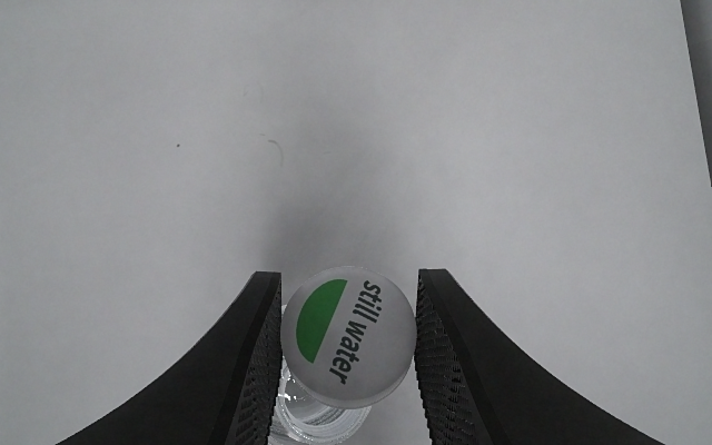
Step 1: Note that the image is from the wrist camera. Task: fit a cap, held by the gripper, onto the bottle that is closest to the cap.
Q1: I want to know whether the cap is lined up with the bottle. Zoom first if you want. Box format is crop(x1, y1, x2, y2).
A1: crop(220, 155, 510, 445)
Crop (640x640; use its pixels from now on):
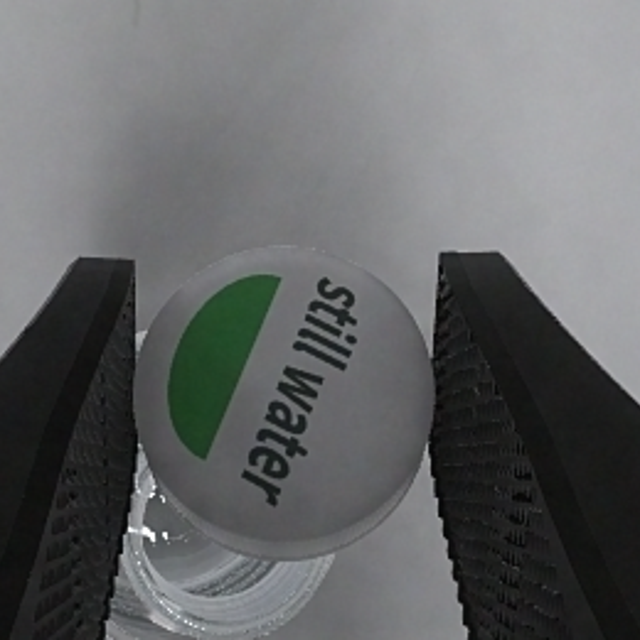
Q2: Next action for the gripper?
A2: Swing the cap's back end 9° right and 16° down in the image, pivoting on its leading end. Move the cap 3.6 mm left and 14.2 mm down in the image. Then push it straight on.
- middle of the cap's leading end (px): [284, 413]
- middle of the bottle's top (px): [231, 529]
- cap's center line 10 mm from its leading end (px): [284, 387]
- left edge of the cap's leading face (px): [141, 419]
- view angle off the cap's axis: 15°
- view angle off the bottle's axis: 9°
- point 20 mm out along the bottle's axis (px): [251, 549]
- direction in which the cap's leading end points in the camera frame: [0.00, 0.47, 0.88]
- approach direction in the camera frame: [-0.17, 0.21, 0.96]
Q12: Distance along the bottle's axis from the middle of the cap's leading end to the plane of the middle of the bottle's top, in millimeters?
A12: Unclear when looking along the axis: roughly 14 to 30 mm. A side view would help.
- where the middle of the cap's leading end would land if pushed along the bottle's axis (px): [261, 411]
